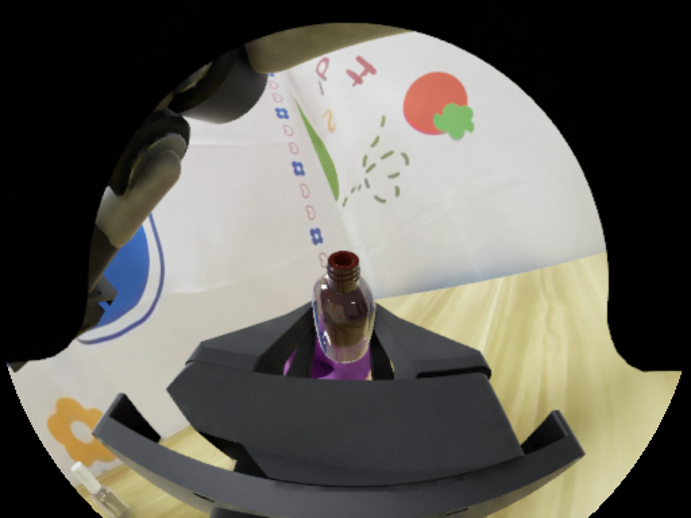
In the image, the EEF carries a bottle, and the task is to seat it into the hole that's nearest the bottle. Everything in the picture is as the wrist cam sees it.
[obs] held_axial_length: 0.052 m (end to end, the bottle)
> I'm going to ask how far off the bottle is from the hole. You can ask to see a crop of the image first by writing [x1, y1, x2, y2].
[230, 190, 460, 420]
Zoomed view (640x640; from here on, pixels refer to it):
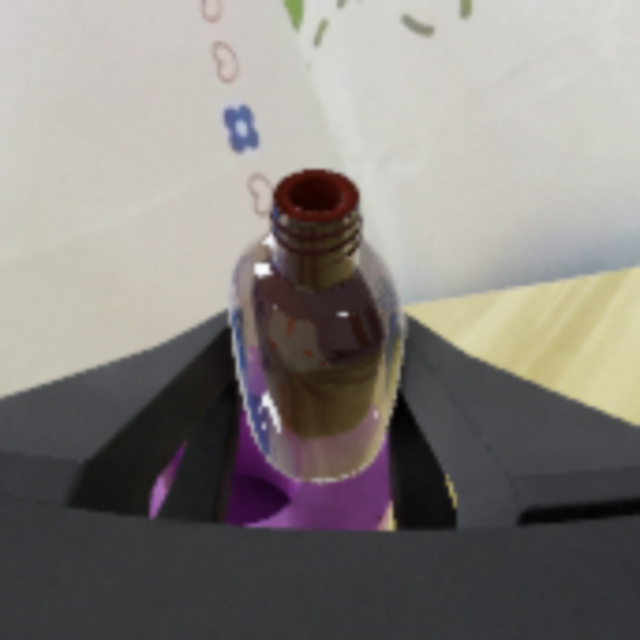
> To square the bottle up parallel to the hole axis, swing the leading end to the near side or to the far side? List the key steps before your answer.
If it were straight, the bottle would be seen about 42° from end-on
It's seen about 34° from end-on
Its tail end leans 42 - 34 = 8° to the near side, so its leading end points to the far side
Final answer: near side
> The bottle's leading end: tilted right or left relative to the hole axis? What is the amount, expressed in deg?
right, 1°
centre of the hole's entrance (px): (229, 453)
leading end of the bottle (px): (314, 413)
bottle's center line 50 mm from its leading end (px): (316, 207)
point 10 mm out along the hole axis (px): (224, 422)
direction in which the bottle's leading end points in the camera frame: [-0.01, 0.79, 0.61]
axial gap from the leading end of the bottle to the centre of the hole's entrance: 13.5 mm
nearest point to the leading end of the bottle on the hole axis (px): (223, 410)
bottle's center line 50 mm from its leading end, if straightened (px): (316, 180)
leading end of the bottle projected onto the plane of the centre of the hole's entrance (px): (314, 457)
